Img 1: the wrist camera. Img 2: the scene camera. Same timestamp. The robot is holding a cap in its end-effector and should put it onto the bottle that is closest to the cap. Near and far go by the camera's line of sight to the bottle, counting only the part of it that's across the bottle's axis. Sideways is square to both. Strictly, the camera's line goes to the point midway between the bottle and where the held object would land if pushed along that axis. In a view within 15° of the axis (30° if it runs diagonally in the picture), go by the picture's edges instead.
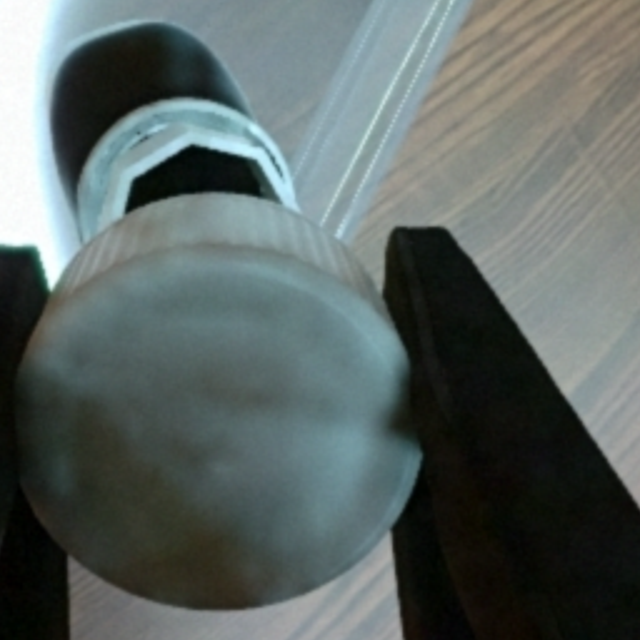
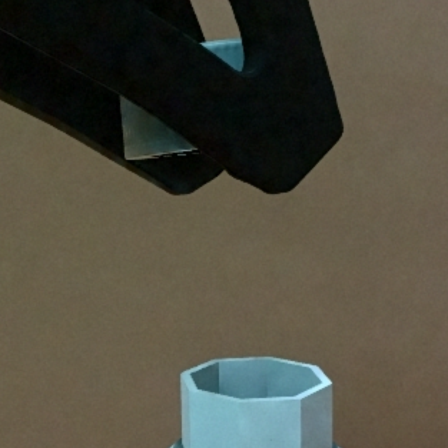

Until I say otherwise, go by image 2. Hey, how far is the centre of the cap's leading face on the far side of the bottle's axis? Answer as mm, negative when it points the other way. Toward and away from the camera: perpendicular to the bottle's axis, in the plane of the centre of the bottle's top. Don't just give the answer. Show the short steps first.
Image 2: leading end at (218, 148), bottle at (254, 378)
Image 1: leading end at (216, 366), bottle at (204, 231)
Let g be the gap along the axis, d the offset away from image 2's camera, and s the offset to the right in image 2
s ≈ -5.3 mm
In image 2 it looks 36.3 mm out along the axis: 0.95 g + 0.3 d = 36.3
In image 1 it looks 9.6 mm out along the axis: 0.26 g - 0.85 d - 0.47 s = 9.6
Solving: g = 37.3 mm, d = 3.0 mm
=> +3.0

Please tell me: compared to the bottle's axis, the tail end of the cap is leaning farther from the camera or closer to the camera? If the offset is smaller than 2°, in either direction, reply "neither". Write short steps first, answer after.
If it were straight, the cap would be seen about 83° from end-on
It's seen about 91° from end-on
Its tail end leans 91 - 83 = 8° farther from the camera, so its leading end points closer to the camera
=> Farther

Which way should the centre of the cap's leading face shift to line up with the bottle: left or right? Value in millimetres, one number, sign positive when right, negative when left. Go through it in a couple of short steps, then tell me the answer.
Leading end at (218, 148), bottle at (254, 378)
Gap along the axis ≈ 37.1 mm
Pushed straight on, it lands at (221, 372)
Its miss has a component of 33.0 px left
Scale that way ≈ 6.2 px/mm
Offset = 33.0 / 6.2 = 5.3 mm
=> +5.3
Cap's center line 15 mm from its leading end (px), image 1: (216, 446)
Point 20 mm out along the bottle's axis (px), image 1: (235, 272)
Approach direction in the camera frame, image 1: [-0.28, -0.09, 0.96]
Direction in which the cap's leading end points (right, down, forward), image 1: [-0.10, -0.12, 0.99]
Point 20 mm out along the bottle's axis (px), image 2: (253, 257)
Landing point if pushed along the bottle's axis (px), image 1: (163, 261)

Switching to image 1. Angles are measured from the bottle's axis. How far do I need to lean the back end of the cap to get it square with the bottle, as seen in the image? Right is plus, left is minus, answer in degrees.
9°

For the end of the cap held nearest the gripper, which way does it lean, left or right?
left
